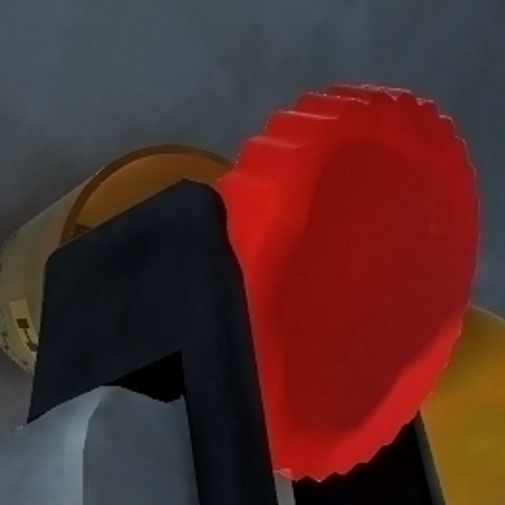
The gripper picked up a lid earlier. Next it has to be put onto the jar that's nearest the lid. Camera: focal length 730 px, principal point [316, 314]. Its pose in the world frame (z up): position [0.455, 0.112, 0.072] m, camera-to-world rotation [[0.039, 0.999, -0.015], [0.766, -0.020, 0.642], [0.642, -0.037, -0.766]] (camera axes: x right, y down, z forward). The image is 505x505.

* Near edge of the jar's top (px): [57, 296]
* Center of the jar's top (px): [192, 280]
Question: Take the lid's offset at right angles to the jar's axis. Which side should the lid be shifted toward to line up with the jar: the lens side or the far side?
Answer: the lens side
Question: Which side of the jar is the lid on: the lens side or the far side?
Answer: the far side
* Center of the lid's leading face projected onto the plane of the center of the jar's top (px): [202, 295]
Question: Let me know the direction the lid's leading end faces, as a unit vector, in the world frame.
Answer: [-0.31, -0.16, -0.94]
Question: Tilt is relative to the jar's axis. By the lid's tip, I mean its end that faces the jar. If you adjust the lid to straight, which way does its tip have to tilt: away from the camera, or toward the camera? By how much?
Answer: Away from the camera, 8 degrees
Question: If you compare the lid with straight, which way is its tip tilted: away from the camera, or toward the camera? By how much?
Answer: Toward the camera, 8 degrees
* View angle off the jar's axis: 31°
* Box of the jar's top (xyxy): [57, 144, 299, 417]
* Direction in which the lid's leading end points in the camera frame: [-0.74, -0.27, 0.62]
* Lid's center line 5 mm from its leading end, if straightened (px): [356, 278]
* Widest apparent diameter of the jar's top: 275 px
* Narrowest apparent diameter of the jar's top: 239 px
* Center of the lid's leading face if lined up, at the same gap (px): [319, 263]
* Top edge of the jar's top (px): [174, 142]
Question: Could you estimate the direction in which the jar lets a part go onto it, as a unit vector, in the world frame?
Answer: [0.00, 0.00, -1.00]
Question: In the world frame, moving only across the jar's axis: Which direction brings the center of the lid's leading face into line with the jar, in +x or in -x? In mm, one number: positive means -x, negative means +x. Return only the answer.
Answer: +2.4
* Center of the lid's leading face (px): [330, 281]
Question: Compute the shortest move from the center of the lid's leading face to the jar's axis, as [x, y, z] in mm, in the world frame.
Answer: [-2.4, -1.8, 0.0]
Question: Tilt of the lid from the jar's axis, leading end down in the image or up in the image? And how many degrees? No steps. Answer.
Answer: 19° up
